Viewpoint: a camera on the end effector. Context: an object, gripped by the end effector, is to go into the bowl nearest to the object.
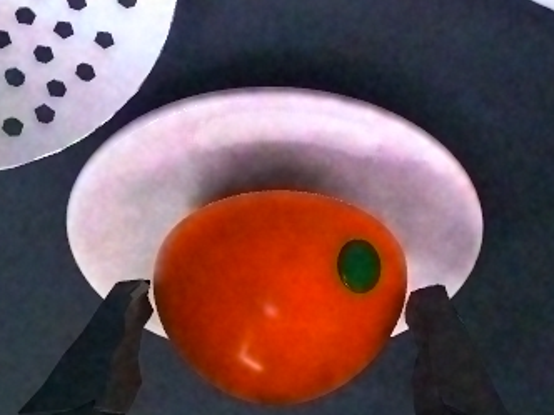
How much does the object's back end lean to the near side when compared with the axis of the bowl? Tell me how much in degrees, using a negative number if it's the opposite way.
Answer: 1

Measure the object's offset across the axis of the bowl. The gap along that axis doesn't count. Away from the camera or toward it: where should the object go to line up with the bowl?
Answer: Away from it

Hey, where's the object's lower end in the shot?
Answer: [283, 277]

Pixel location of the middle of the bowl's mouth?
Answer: [280, 257]

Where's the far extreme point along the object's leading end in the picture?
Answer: [280, 345]

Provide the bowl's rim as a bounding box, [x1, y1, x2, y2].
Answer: [86, 115, 461, 351]

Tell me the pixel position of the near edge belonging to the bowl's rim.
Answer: [286, 114]

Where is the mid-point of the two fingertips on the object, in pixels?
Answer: [283, 277]

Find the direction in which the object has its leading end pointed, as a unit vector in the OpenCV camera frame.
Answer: [-0.05, -0.65, 0.76]

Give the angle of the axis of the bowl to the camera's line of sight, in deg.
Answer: 52

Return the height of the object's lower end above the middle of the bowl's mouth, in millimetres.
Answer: 8.5

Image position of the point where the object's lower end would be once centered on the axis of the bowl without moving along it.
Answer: [279, 286]

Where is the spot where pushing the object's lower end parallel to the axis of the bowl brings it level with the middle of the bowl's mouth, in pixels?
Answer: [284, 248]

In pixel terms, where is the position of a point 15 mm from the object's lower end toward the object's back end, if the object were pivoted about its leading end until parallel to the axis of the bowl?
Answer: [280, 335]

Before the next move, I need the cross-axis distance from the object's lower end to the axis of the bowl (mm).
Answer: 3.7
